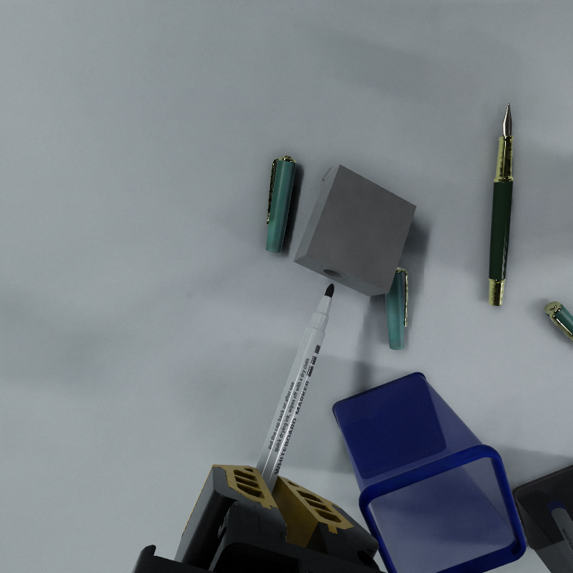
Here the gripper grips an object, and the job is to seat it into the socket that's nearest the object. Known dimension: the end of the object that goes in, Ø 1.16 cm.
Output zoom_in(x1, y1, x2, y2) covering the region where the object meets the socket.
zoom_in(270, 260, 380, 370)
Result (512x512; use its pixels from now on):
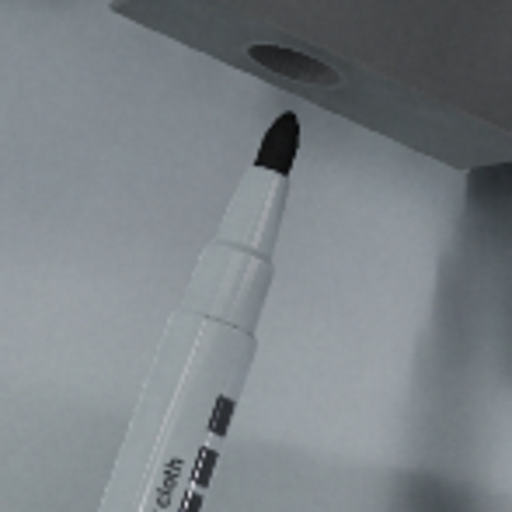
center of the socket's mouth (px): (293, 65)
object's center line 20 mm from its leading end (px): (239, 258)
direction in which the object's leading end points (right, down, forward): [0.35, -0.91, 0.23]
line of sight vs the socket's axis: 74°
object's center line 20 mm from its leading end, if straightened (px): (239, 258)
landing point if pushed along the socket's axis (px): (306, 69)
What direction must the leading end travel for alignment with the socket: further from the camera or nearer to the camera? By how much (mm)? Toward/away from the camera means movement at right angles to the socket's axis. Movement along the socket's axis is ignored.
0 mm
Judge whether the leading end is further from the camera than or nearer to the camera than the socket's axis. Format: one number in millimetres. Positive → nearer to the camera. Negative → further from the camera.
0
